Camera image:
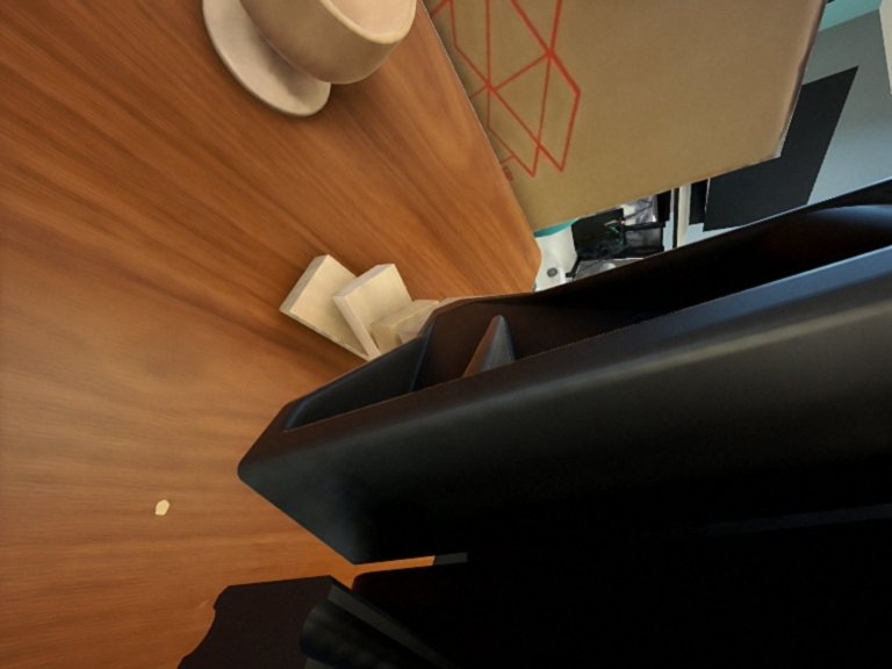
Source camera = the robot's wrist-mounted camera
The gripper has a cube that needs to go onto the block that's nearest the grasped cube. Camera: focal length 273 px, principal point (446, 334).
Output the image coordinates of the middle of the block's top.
(425, 342)

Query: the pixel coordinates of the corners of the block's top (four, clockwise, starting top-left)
(389, 327), (439, 299), (453, 353), (410, 387)

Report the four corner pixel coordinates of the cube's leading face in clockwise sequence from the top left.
(395, 330), (447, 296), (469, 354), (426, 392)

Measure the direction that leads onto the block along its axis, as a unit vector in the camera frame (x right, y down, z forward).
[-0.73, -0.11, 0.67]

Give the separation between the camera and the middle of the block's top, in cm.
12.2 cm

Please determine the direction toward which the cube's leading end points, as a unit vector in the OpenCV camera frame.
[-0.64, -0.08, 0.76]

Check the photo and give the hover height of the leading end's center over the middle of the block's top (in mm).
6.9

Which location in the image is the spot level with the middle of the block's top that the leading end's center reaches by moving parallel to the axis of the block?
(425, 341)

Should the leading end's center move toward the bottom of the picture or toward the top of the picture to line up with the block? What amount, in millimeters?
0.2 mm down

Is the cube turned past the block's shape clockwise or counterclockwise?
counterclockwise

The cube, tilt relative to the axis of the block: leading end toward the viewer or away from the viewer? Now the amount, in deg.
7 deg away

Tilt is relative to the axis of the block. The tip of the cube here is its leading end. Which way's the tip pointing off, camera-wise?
Away from the camera.

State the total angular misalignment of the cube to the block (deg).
7
